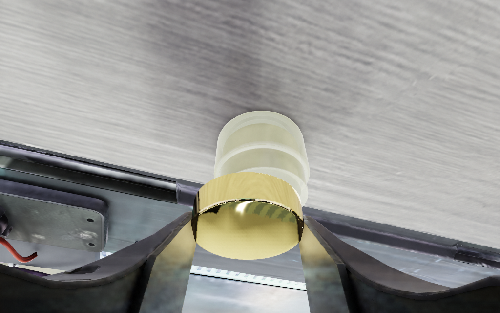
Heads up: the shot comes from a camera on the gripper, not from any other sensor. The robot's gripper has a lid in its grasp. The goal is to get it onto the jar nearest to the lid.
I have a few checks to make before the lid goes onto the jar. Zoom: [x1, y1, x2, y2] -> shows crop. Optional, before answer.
[140, 70, 370, 300]
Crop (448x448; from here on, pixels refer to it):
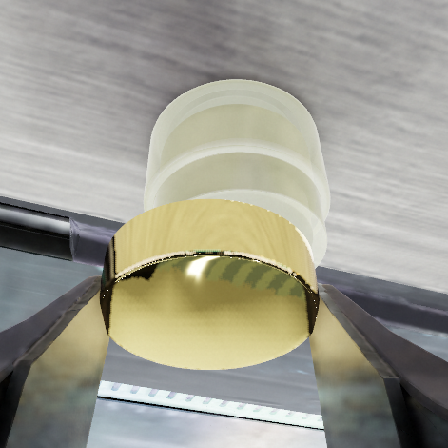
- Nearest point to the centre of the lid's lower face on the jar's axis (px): (238, 263)
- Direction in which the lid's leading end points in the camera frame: [0.00, -0.70, 0.71]
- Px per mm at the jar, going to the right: 3.7
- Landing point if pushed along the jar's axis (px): (209, 254)

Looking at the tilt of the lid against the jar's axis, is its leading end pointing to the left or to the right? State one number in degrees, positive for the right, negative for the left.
0.1

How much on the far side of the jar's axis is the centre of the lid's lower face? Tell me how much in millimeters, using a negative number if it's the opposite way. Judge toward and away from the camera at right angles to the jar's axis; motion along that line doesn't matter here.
2

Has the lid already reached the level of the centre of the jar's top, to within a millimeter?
No

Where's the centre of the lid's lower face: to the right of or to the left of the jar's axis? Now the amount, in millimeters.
Left, 8 mm

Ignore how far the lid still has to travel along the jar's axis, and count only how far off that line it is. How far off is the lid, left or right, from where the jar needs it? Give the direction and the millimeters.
8 mm left
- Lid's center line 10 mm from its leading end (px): (209, 300)
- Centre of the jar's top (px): (238, 249)
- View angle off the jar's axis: 53.1°
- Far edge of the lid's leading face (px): (211, 321)
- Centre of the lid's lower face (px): (209, 267)

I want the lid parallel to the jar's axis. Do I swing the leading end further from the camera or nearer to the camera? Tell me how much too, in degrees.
Nearer, 0.1°
